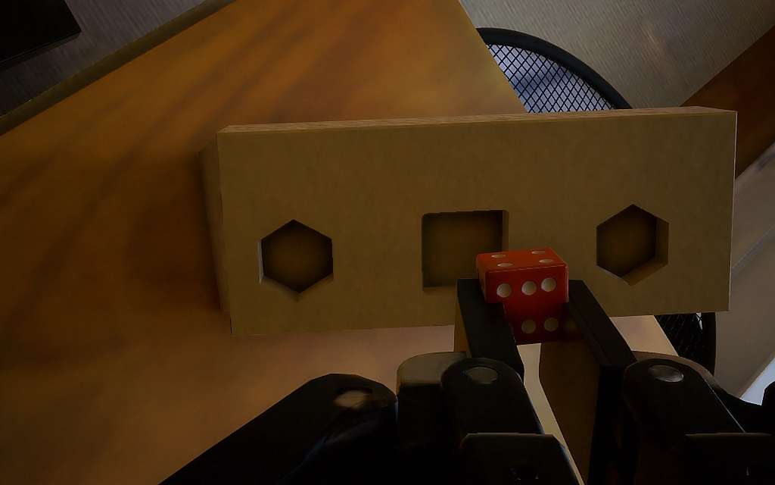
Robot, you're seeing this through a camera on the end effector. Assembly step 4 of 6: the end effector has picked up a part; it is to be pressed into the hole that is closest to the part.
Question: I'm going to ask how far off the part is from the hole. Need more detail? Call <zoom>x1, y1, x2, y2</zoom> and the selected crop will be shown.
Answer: <zoom>390, 130, 590, 330</zoom>
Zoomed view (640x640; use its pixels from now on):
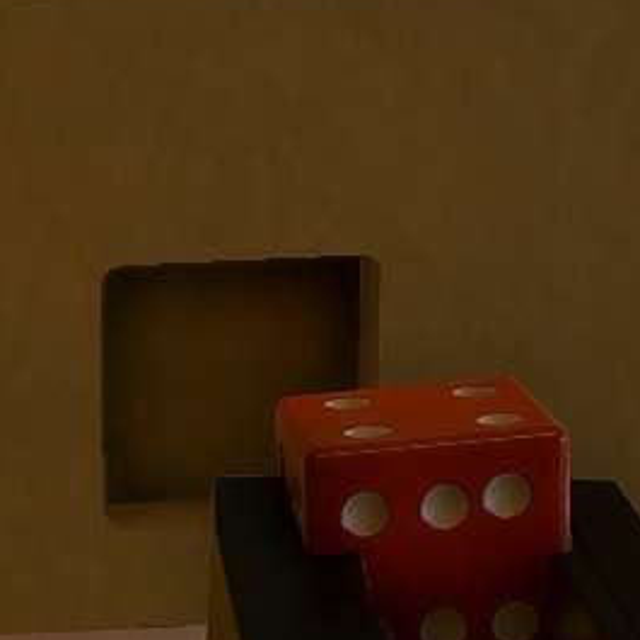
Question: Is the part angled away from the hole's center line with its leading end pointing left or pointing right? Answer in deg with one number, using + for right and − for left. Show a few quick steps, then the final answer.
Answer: Leading end at [398, 501]
10 mm back along its center line: [432, 543]
If it were straight, that would be at [431, 544]
The difference has a component of 1.0 px right
At about 17.58 px/mm, that's 1.0 / 17.58 = 0.1 mm
Its back end leans asin(0.1 / 10) = 1° that way, so its leading end points left
So: -1
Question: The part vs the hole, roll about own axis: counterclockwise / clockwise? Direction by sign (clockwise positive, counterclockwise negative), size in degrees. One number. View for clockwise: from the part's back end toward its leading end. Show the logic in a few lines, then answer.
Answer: Across its leading end, its midline runs from [275, 512] to [521, 489]
Matched to the hole, that would run from [274, 507] to [521, 494]
So it's rolled about 3° counterclockwise
So: -3
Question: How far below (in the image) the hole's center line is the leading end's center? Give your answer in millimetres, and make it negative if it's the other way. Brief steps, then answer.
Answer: Leading end at [398, 501], hole at [240, 395]
Gap along the axis ≈ 39.0 mm
Pushed straight in, it lands at [299, 368]
Its miss has a component of 25.7 px up in the image
Scale that way ≈ 13.46 px/mm
Offset = 25.7 / 13.46 = 1.9 mm
So: -1.9
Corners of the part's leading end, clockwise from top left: [267, 396], [515, 372], [527, 603], [282, 627]
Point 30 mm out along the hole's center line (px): [303, 495]
